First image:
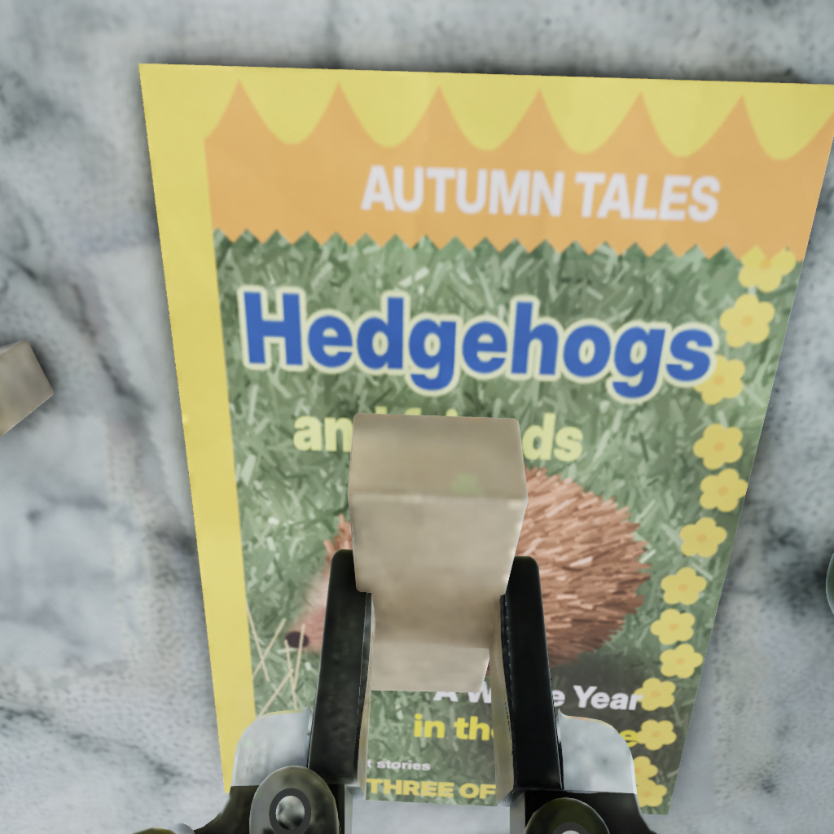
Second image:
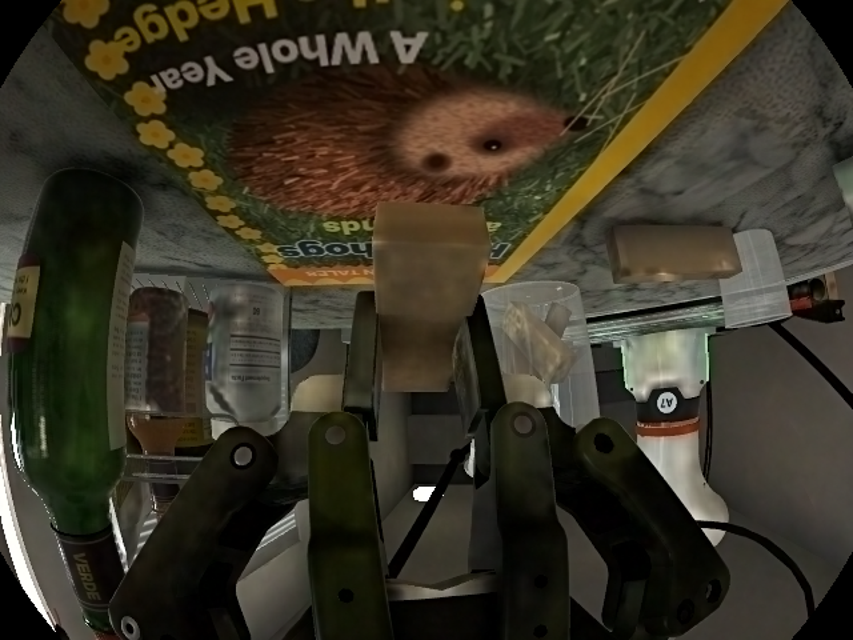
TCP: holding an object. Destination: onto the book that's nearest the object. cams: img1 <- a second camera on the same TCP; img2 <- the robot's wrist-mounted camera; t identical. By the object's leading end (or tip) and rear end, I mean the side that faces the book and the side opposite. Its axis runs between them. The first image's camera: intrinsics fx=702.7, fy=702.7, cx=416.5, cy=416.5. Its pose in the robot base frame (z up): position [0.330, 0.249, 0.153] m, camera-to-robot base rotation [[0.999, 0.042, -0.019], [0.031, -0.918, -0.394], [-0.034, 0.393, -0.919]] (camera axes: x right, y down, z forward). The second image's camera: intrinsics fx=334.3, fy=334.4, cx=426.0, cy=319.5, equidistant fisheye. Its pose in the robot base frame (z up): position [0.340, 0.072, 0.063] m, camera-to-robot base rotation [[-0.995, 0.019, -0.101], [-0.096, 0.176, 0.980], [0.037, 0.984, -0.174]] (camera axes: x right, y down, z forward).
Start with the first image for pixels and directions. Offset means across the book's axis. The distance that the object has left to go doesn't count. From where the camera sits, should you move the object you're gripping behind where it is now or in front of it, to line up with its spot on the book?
Behind
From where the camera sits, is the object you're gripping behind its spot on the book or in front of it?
In front
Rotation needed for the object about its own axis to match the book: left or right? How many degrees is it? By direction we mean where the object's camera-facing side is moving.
0°
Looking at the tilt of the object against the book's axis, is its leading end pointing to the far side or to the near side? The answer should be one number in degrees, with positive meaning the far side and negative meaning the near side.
-26
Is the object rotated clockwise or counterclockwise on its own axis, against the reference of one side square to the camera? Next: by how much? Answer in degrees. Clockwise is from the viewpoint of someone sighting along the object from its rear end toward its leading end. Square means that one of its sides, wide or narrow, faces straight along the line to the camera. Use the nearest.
clockwise, 2°
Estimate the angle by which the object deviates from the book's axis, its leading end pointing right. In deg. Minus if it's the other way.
-1
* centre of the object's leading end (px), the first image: (428, 541)
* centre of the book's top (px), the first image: (459, 521)
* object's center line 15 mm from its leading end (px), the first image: (428, 614)
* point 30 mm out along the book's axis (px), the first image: (462, 600)
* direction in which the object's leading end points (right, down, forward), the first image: [0.01, -0.75, 0.66]
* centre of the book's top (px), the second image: (397, 194)
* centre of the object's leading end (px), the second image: (420, 300)
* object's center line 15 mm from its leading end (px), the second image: (422, 340)
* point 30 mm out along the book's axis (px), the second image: (398, 288)
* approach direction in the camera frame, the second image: [-0.04, -0.98, 0.17]
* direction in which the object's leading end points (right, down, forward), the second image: [-0.04, -0.81, 0.58]
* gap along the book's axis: 30.0 mm
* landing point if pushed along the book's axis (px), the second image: (417, 215)
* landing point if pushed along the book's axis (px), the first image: (431, 469)
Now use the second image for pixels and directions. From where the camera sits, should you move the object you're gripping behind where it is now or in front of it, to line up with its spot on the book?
In front
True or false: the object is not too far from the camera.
False
